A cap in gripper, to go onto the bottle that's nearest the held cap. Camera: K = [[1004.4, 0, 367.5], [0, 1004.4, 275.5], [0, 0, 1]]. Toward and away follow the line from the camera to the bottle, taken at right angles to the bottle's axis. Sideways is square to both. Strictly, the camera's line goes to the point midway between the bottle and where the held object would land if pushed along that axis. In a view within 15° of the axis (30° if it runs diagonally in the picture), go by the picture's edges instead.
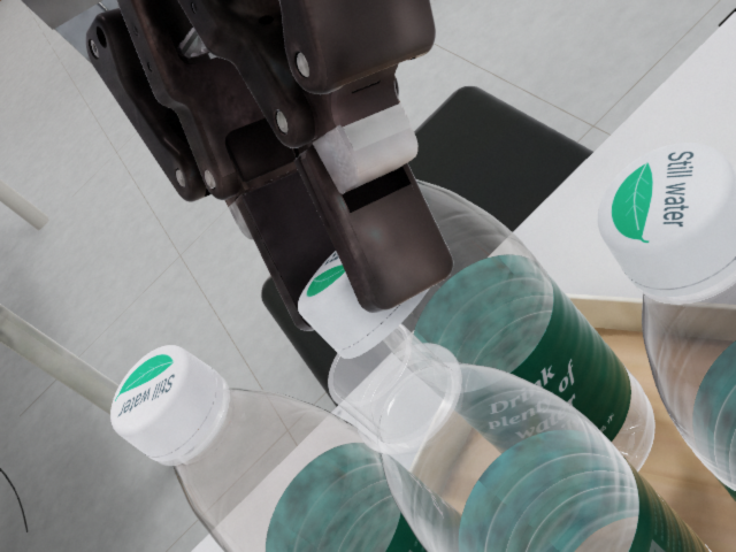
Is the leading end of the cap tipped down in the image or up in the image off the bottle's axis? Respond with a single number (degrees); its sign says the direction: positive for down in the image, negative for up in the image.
1

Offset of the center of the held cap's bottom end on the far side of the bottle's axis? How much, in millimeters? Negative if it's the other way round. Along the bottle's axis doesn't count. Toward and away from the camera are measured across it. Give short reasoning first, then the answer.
Leading end at (390, 307), bottle at (368, 362)
Gap along the axis ≈ 11.0 mm
Pushed straight on, it lands at (415, 332)
Its miss has a component of 14.3 px towards the camera
Scale that way ≈ 2.61 px/mm
Offset = 14.3 / 2.61 = 5.5 mm
Answer: -5.5

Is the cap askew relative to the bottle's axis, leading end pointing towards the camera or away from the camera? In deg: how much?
23° towards
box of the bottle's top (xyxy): [327, 319, 411, 408]
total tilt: 23°
